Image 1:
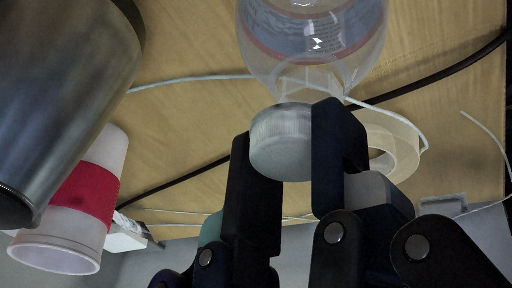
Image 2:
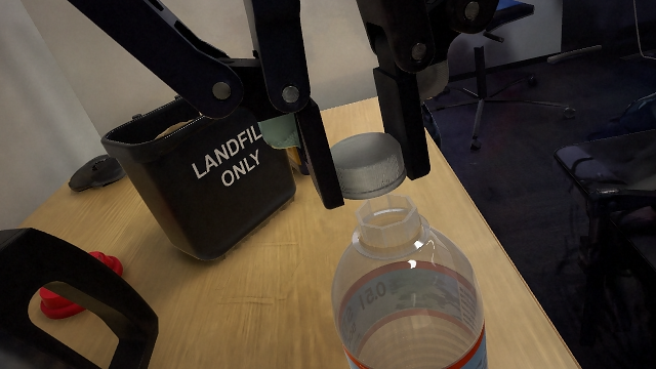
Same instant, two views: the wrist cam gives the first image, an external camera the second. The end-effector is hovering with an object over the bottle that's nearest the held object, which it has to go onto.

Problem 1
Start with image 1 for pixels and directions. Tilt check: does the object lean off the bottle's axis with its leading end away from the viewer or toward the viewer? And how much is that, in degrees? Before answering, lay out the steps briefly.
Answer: Leading end at (293, 130)
10 mm back along its center line: (293, 155)
If it were straight, that would be at (292, 155)
The difference has a component of 0.3 px away from the viewer
At about 1.78 px/mm, that's 0.3 / 1.78 = 0.2 mm
Its rear end leans asin(0.2 / 10) = 1° that way, so its leading end points toward the viewer
Final answer: 1° toward
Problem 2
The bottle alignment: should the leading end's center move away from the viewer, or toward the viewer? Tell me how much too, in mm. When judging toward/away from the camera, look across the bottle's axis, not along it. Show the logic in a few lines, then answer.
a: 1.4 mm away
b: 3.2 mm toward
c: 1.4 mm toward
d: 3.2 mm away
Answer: Image 1: leading end at (293, 130), bottle at (309, 108)
Image 2: leading end at (367, 177), bottle at (385, 209)
Let g be the gap along the axis, d the offset away from image 1's camera, and s the offset to the right in image 1
s ≈ -5.1 mm
In image 1 it looks 7.3 mm out along the axis: 0.76 g + 0.65 d + 0.02 s = 7.3
In image 2 it looks 12.9 mm out along the axis: 0.82 g - 0.54 d - 0.19 s = 12.9
Solving: g = 12.5 mm, d = -3.2 mm
Final answer: d
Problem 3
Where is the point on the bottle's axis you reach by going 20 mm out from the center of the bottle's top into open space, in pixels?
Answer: (308, 155)
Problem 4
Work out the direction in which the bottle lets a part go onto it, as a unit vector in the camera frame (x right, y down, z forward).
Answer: [0.08, -0.81, 0.58]
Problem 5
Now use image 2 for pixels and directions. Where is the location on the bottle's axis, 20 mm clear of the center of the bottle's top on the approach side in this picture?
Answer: (375, 163)
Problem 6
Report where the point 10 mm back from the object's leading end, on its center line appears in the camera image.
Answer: (362, 154)
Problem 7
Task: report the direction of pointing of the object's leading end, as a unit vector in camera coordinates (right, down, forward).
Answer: [0.24, 0.83, 0.50]
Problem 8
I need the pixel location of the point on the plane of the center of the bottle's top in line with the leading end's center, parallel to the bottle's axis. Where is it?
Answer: (374, 204)
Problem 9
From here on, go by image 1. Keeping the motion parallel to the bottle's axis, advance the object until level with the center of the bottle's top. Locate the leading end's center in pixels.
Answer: (294, 101)
